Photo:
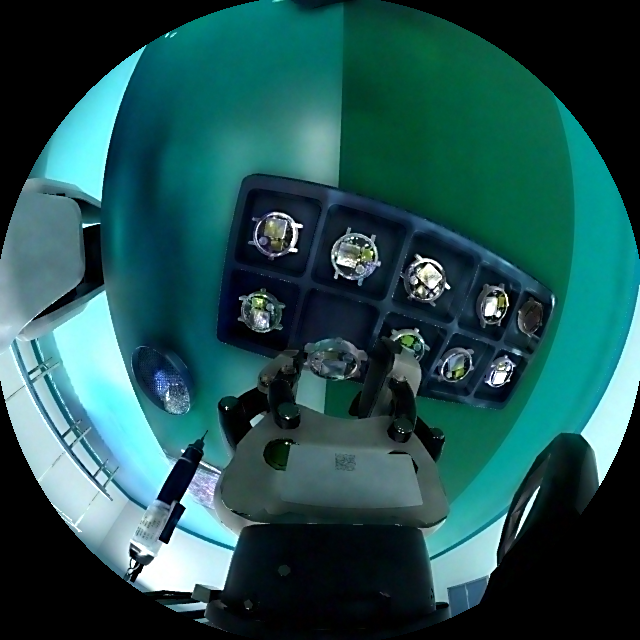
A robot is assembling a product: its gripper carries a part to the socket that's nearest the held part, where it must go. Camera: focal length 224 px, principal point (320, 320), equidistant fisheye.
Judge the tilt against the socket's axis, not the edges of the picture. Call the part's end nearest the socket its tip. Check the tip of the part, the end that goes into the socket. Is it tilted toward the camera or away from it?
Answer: Toward the camera
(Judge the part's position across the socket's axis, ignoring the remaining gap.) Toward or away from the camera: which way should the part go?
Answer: Toward the camera
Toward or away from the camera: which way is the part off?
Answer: Away from the camera
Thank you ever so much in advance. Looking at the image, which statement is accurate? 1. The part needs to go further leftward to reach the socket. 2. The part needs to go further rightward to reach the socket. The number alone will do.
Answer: 1
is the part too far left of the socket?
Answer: no
